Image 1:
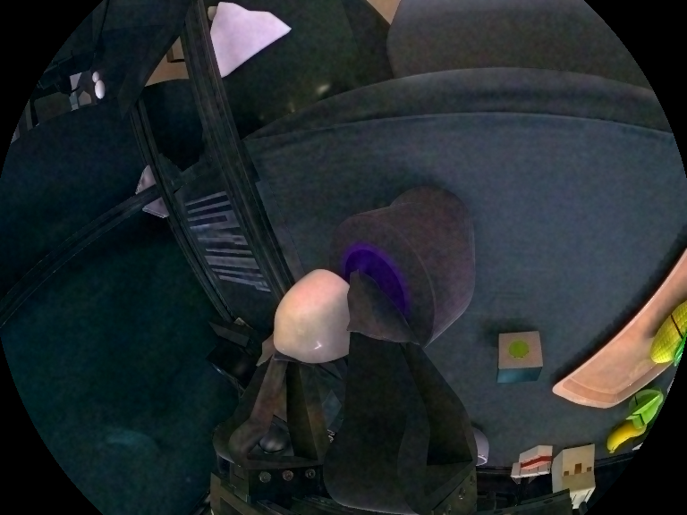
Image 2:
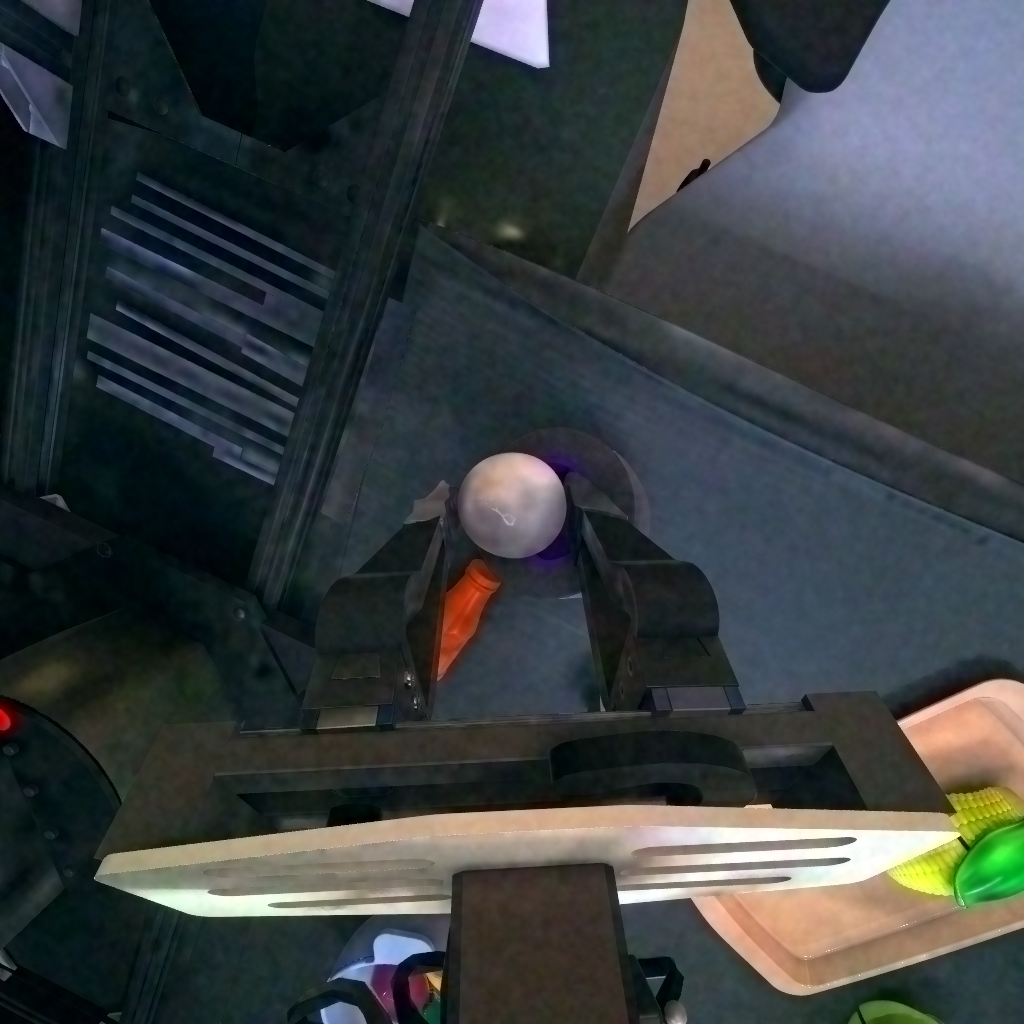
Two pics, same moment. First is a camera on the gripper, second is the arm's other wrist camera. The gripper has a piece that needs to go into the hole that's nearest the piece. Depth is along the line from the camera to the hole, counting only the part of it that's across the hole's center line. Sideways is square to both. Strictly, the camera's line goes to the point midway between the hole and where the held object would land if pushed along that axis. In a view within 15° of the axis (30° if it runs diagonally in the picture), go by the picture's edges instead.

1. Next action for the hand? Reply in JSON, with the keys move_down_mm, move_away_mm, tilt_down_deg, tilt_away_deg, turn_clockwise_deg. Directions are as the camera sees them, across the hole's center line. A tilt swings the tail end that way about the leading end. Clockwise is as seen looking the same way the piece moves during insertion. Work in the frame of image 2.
{"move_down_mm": -2.2, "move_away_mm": -4.1, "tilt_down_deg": -2, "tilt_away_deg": 9, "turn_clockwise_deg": 0}
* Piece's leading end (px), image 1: (335, 309)
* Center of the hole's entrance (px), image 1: (371, 290)
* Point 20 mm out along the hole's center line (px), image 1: (336, 308)
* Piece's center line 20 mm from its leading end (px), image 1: (300, 331)
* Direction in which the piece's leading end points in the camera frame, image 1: [0.69, -0.34, 0.64]
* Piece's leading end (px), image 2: (516, 505)
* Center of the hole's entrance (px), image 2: (545, 510)
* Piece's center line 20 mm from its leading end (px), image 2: (497, 501)
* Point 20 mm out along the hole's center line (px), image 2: (525, 502)
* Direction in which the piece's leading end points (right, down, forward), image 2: [0.31, 0.06, 0.95]
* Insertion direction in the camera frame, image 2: [0.44, 0.14, 0.89]
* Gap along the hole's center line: 18.3 mm
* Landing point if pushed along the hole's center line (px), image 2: (535, 512)
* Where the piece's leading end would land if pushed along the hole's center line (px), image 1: (366, 293)
